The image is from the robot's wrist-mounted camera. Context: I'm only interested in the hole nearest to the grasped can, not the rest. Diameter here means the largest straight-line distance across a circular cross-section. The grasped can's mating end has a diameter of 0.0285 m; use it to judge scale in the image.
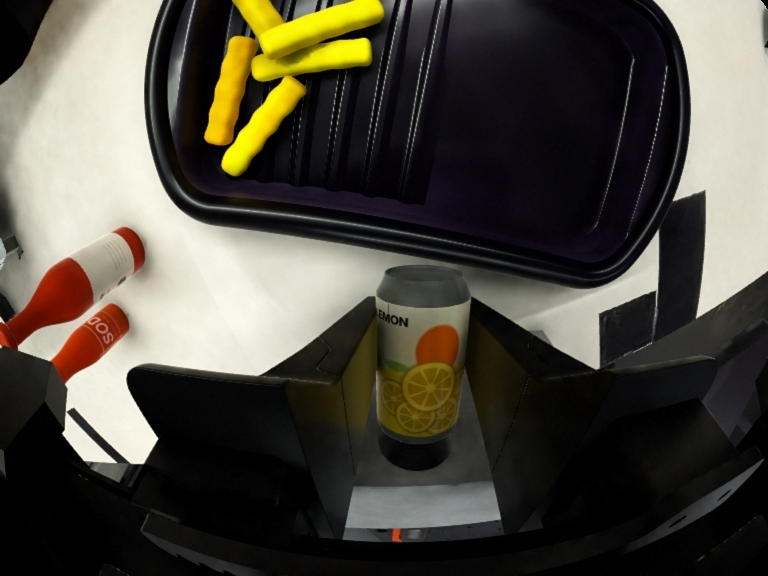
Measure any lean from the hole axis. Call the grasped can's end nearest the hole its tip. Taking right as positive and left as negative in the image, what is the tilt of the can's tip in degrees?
2°
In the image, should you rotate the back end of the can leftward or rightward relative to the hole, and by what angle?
Rightward, 2°
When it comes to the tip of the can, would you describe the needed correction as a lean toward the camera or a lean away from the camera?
Away
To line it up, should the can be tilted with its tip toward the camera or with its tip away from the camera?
Tilt it 12° with its tip away from the camera.
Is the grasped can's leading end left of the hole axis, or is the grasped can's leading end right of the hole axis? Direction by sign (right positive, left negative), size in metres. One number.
-0.0004
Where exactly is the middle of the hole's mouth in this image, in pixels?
[415, 439]
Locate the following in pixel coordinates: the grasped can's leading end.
[417, 419]
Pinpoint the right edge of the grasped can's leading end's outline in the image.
[456, 421]
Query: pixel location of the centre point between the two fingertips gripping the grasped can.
[416, 311]
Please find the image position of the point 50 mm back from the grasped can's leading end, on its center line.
[423, 281]
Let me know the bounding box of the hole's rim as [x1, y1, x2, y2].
[378, 411, 452, 470]
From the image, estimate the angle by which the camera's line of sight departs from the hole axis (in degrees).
37 deg
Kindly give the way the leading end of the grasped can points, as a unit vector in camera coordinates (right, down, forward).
[0.00, 0.97, 0.25]
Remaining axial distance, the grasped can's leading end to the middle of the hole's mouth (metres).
0.0145 m
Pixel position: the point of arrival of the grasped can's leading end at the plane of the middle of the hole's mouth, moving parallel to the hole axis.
[414, 443]
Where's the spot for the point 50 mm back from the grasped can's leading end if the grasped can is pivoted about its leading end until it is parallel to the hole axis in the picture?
[429, 295]
